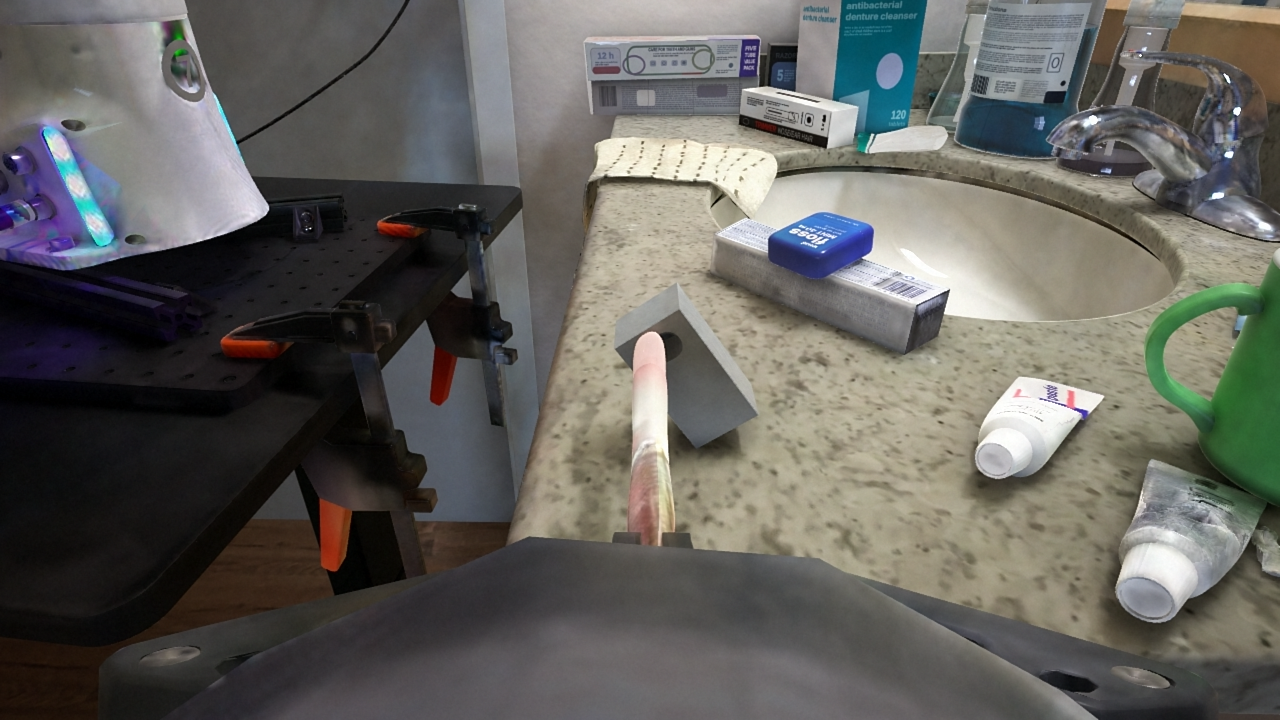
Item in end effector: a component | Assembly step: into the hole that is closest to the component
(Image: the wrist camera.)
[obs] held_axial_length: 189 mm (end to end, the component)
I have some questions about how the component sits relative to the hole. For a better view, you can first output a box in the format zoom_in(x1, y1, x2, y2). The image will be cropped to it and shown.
zoom_in(600, 290, 710, 400)
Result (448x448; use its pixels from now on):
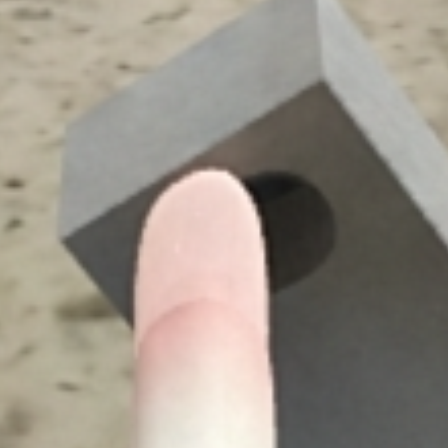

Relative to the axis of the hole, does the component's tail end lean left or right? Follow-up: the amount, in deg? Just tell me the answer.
left, 0.3°

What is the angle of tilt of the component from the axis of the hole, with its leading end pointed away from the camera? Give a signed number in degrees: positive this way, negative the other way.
-1.0

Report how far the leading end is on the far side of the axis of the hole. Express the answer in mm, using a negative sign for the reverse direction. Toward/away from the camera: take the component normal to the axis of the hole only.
-4.7

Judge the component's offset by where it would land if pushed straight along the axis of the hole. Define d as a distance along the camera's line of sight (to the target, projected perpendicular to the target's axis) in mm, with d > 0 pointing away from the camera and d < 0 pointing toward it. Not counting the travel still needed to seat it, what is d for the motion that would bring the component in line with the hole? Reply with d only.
4.7
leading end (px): (200, 195)
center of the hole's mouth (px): (259, 236)
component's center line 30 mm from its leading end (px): (200, 366)
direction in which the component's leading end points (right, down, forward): [0.01, -0.51, 0.86]
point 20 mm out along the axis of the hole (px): (264, 345)
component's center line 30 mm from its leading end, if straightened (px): (201, 361)
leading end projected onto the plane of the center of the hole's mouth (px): (200, 194)
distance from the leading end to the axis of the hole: 7.2 mm
